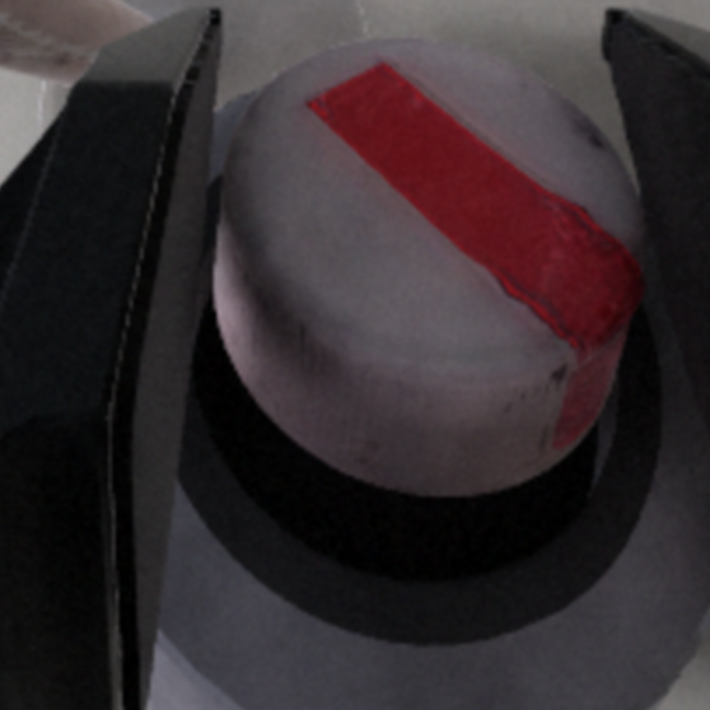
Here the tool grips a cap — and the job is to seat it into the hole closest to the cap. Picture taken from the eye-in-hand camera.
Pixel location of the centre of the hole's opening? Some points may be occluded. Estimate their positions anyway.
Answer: (403, 321)

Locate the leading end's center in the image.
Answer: (414, 278)

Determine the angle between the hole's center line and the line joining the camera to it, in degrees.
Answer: 30 degrees

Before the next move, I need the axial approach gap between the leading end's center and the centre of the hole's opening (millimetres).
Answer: 4.6 mm

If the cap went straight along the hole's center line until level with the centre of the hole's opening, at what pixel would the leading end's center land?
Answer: (408, 305)

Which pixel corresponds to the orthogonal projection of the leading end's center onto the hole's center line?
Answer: (408, 294)

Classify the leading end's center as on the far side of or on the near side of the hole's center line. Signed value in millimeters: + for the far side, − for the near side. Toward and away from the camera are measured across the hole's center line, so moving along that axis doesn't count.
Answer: +1.8

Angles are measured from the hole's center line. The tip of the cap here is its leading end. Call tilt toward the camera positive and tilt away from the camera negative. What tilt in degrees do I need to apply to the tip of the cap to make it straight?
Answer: -6°

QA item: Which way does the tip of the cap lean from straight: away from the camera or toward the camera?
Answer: The tip leans 6° toward the camera.

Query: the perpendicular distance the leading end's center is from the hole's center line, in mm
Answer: 1.8 mm
